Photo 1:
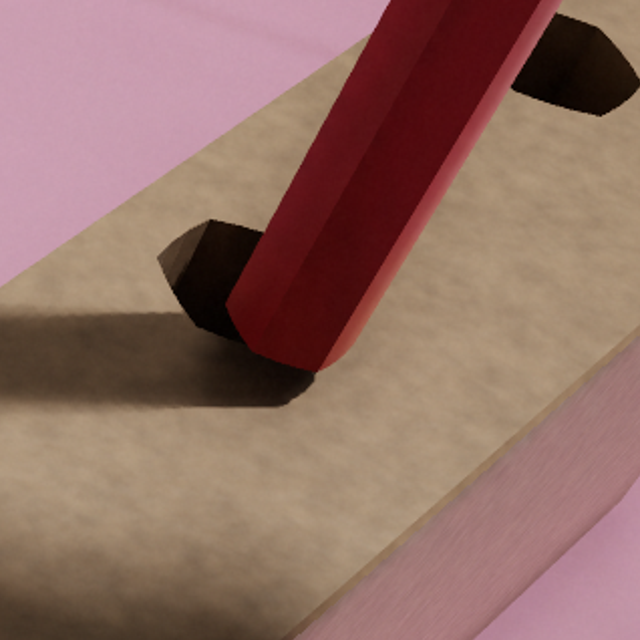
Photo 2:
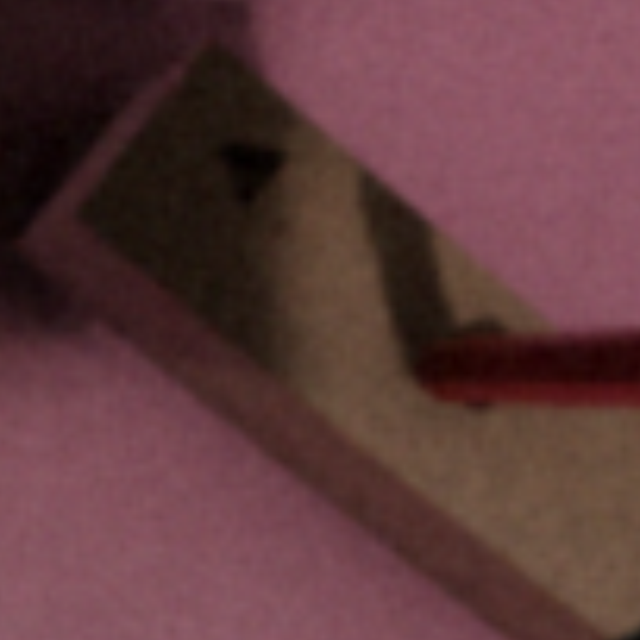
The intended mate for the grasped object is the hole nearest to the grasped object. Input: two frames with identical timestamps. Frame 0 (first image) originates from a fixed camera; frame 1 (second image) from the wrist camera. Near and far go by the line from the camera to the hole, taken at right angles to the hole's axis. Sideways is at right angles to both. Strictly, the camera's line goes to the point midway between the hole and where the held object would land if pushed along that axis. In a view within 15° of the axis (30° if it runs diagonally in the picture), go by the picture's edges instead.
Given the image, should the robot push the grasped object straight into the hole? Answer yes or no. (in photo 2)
No. Shift the grasped object 6.8 mm away from the viewer. Then push it straight in.
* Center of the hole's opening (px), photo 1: (250, 286)
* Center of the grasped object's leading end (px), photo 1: (289, 324)
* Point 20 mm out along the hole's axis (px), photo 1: (370, 54)
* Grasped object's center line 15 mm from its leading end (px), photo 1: (389, 150)
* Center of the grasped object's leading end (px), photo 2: (444, 370)
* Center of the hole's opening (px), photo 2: (482, 363)
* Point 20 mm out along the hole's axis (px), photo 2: (541, 358)
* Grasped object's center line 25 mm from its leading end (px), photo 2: (519, 369)
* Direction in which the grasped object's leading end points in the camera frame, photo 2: [-0.48, 0.10, 0.87]
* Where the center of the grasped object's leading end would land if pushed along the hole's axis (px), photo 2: (435, 370)
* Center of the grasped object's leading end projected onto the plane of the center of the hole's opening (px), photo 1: (270, 359)
